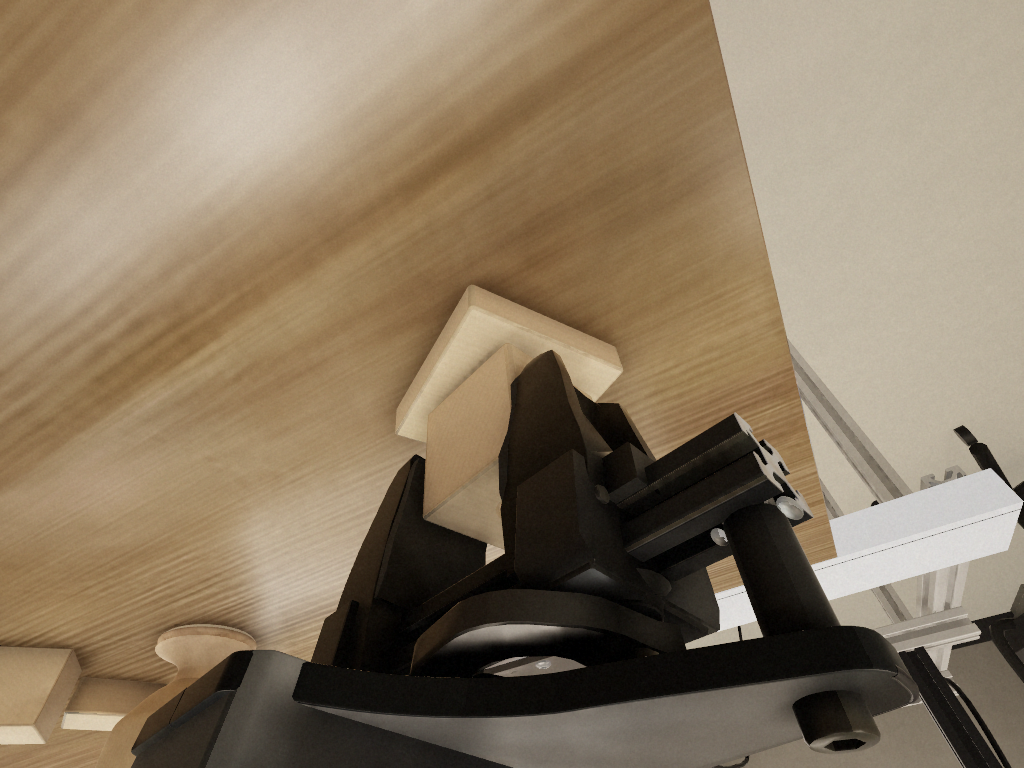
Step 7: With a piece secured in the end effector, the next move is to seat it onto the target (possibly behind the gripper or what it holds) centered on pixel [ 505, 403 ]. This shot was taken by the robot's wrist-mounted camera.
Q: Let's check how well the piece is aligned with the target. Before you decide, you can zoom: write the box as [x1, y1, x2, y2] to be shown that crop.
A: [350, 250, 730, 630]
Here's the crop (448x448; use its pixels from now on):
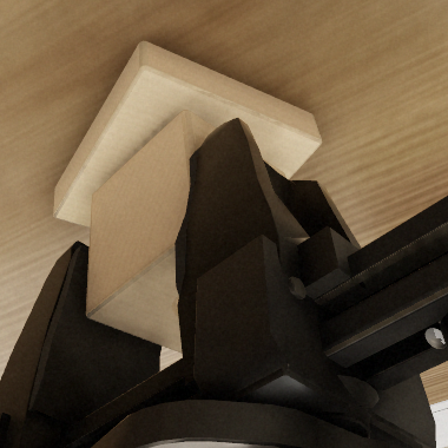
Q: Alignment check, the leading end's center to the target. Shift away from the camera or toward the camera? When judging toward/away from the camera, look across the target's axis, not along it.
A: Away
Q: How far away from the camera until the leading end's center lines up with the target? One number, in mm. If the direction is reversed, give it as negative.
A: +2
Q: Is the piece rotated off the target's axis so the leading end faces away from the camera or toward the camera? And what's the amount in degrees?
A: 0°
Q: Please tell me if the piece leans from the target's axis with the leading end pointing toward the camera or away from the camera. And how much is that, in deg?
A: 0°
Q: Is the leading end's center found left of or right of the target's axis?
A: Right
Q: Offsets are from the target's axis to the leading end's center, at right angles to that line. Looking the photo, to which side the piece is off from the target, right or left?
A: Right
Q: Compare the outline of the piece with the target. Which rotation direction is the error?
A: Clockwise
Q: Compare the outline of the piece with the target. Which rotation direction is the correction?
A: Counterclockwise
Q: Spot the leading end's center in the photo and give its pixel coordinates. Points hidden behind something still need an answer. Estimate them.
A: x=188, y=184
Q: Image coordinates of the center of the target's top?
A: x=183, y=181
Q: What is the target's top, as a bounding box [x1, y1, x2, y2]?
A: [50, 64, 326, 264]
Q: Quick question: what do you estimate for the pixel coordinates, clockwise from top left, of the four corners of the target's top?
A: x=142, y=64, x=326, y=141, x=212, y=264, x=50, y=218
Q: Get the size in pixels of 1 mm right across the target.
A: 4.6
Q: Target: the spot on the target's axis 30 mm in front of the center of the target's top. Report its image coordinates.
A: x=197, y=298
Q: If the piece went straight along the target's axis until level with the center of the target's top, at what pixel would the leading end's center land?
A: x=187, y=174
